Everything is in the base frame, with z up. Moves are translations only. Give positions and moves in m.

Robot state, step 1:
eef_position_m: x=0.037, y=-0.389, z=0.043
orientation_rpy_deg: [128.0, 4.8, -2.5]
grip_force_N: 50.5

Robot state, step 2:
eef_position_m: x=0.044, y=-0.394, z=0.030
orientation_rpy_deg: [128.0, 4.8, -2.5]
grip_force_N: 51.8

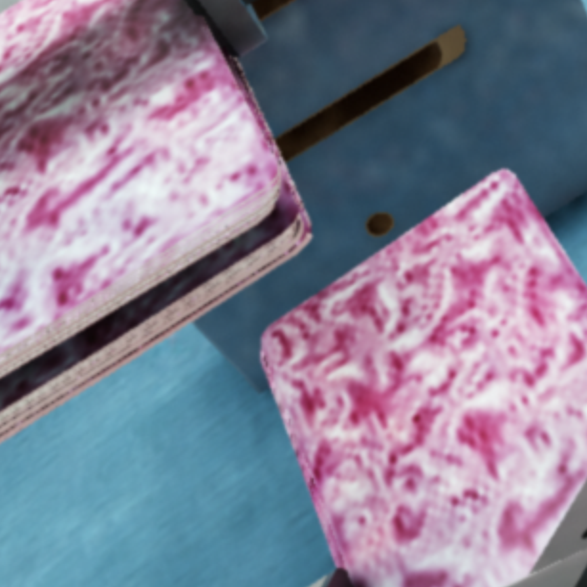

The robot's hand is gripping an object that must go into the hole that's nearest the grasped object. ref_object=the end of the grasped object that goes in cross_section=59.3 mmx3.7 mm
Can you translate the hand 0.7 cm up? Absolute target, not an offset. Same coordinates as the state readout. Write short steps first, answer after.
Now at x=0.044, y=-0.394, z=0.030
Move by x=0.000, y=0.000, z=0.007
x: 0.044 + 0.000 = 0.044
y: -0.394 + 0.000 = -0.394
z: 0.030 + 0.007 = 0.037
Answer: x=0.044, y=-0.394, z=0.037
